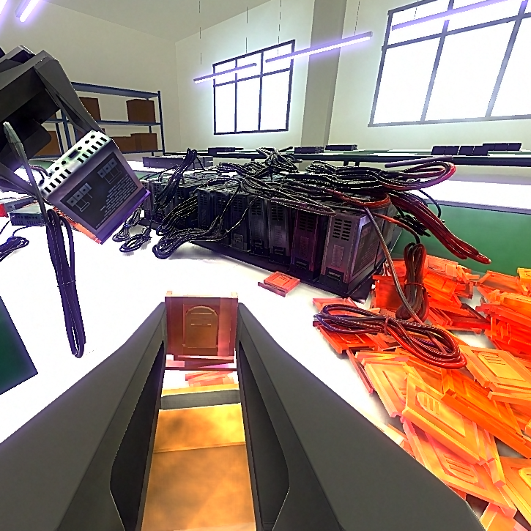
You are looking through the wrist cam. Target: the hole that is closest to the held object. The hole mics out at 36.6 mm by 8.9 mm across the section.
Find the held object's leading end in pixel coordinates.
[200, 367]
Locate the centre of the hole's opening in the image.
[201, 399]
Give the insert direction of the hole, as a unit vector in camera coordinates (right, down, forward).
[0.06, 1.00, 0.06]
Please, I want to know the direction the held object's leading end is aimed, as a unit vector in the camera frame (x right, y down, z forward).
[-0.03, 0.96, 0.29]
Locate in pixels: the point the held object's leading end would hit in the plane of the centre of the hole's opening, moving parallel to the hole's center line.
[202, 399]
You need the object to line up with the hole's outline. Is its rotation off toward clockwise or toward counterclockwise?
It's off toward clockwise.
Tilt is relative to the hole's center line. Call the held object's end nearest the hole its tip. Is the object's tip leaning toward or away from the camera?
It's leaning away from the camera.
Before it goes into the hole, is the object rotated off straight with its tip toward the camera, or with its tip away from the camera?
It's rotated with its tip away from the camera.
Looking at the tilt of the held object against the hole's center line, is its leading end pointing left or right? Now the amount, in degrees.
left, 4°
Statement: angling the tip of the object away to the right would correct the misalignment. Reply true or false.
true
